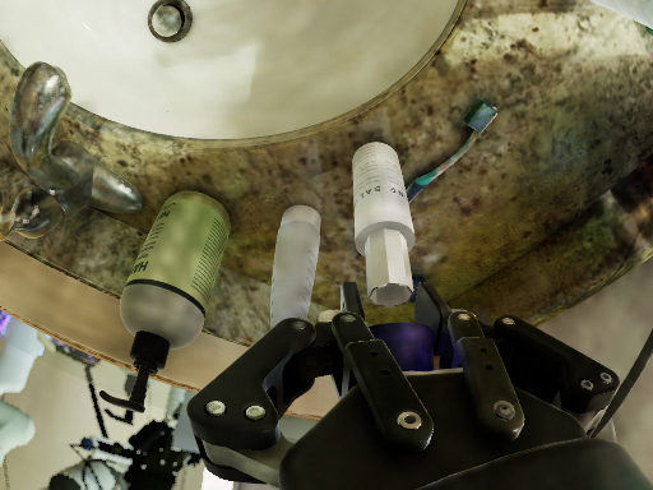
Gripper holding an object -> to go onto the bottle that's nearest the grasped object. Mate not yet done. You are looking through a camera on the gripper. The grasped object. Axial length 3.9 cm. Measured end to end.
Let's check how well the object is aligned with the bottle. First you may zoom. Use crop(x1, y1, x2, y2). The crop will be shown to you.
crop(310, 240, 460, 390)
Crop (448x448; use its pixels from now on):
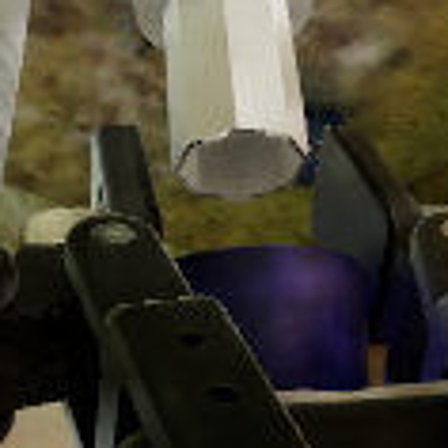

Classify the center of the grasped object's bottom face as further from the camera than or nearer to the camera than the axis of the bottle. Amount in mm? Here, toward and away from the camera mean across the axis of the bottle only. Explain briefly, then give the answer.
Leading end at (249, 279), bottle at (241, 166)
Gap along the axis ≈ 23.2 mm
Pushed straight on, it lands at (238, 155)
Its miss has a component of 11.7 px nearer to the camera
Scale that way ≈ 3.17 px/mm
Offset = 11.7 / 3.17 = 3.7 mm
So: nearer, 3.7 mm

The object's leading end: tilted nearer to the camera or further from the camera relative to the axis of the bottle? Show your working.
If it were straight, the object would be seen about 64° from end-on
It's seen about 74° from end-on
Its rear end leans 74 - 64 = 10° further from the camera, so its leading end points nearer to the camera
So: nearer

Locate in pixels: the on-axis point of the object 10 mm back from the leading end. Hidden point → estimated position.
(252, 341)

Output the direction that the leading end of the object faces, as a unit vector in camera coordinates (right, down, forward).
[0.02, -0.85, 0.52]

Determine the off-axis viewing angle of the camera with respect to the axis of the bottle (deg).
58 degrees

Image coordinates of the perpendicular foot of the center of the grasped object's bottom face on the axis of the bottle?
(251, 289)

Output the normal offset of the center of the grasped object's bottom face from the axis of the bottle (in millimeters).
3.7 mm

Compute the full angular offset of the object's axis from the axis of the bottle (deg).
10 degrees
